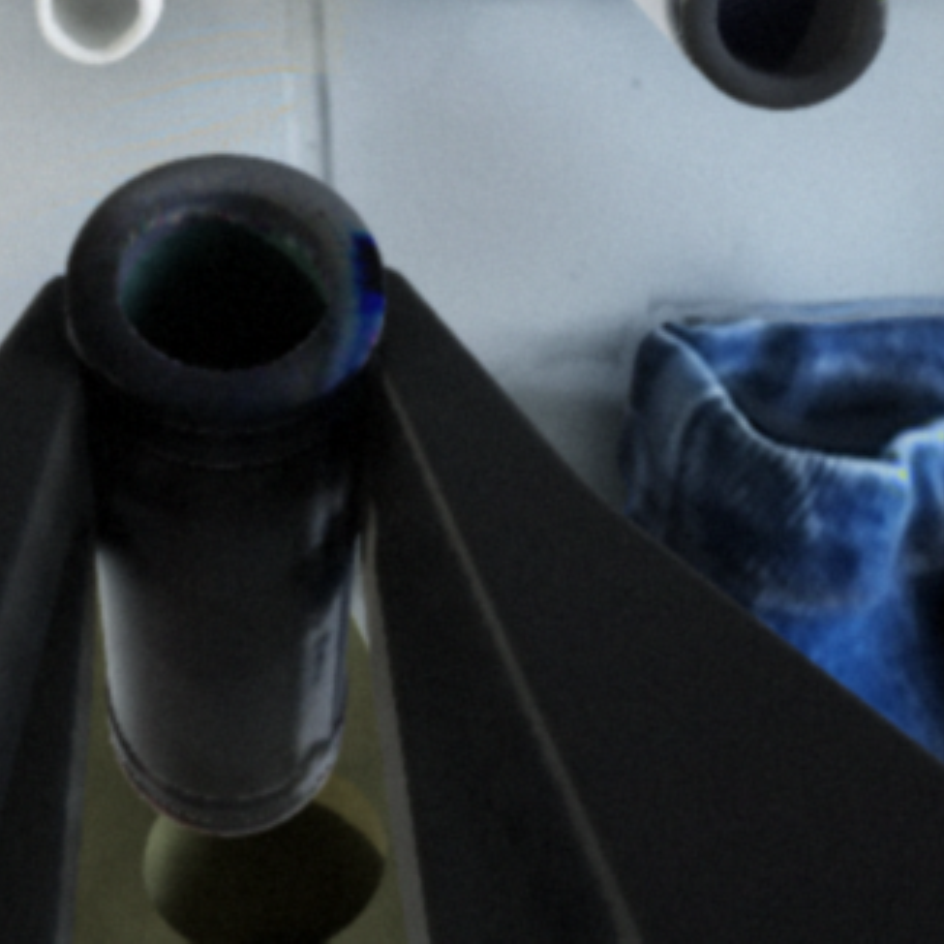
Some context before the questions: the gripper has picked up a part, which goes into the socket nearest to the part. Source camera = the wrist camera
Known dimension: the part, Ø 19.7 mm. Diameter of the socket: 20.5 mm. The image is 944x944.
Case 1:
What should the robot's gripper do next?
Tilt the part's rear end 3° left and 28° away from the camera, pivoting on its leading end. Shift the part 1.7 mm right and 0.6 mm towards the camera. Then slide it straight in.
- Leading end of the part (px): [226, 704]
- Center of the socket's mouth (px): [264, 850]
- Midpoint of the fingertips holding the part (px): [223, 339]
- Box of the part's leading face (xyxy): [108, 587, 344, 837]
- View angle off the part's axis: 24°
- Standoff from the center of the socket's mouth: 13.7 mm
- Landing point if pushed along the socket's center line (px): [243, 848]
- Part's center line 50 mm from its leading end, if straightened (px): [157, 136]
